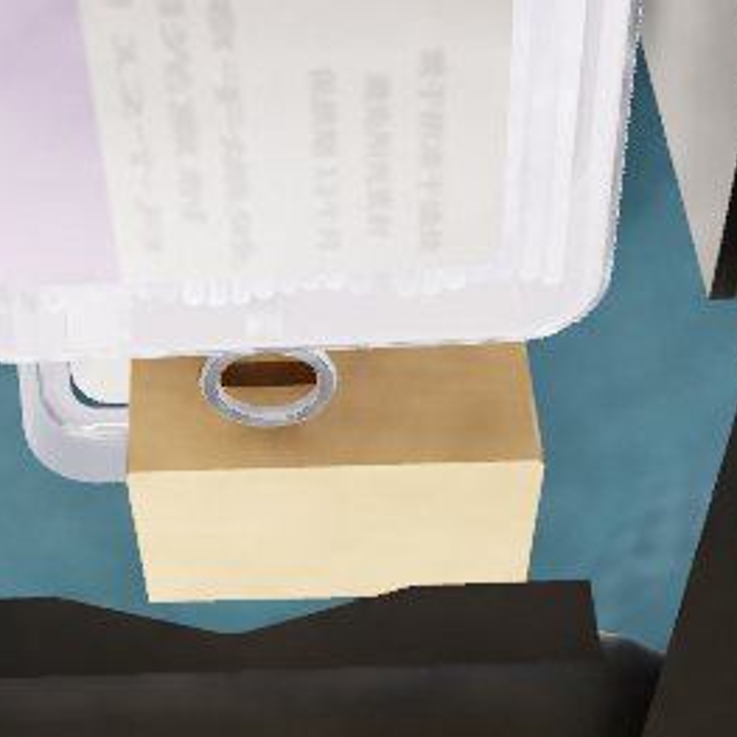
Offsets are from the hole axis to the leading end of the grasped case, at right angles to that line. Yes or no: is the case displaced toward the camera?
Yes

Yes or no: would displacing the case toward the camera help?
No

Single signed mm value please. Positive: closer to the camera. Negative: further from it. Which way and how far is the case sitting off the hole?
6

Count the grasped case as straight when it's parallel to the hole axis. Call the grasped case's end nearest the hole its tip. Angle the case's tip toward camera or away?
away

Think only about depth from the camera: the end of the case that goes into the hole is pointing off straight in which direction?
Toward the camera
